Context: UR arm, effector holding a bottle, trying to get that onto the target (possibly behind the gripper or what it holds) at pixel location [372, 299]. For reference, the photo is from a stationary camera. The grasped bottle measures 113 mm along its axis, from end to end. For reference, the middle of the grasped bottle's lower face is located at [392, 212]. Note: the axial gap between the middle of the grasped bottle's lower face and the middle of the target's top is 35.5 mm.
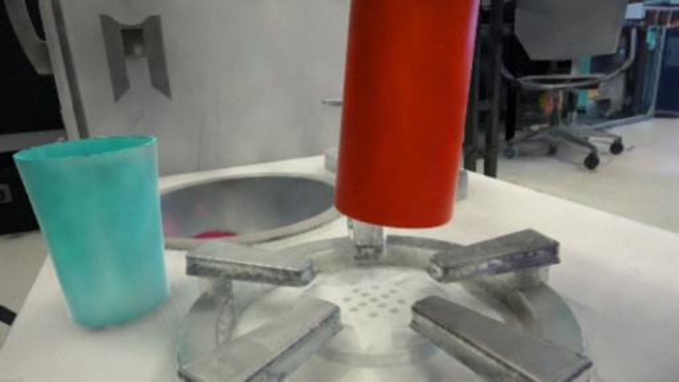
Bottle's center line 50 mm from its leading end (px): [410, 38]
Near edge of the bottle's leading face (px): [395, 229]
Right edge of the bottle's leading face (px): [451, 217]
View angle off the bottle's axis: 75.4°
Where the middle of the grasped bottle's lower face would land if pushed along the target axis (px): [394, 316]

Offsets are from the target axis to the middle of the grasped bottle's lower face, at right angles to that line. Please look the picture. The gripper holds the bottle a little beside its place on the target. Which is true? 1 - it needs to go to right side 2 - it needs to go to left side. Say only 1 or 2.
2

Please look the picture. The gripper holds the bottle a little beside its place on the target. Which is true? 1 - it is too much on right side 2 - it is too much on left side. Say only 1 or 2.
1

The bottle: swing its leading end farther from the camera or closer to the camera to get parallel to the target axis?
Farther

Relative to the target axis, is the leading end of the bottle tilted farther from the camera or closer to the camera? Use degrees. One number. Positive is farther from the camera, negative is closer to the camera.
-4.0

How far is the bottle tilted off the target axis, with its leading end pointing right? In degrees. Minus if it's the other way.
-7.2

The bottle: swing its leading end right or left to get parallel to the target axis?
Right

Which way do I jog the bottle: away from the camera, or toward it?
away

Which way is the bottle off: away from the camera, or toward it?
toward
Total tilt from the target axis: 8.3°
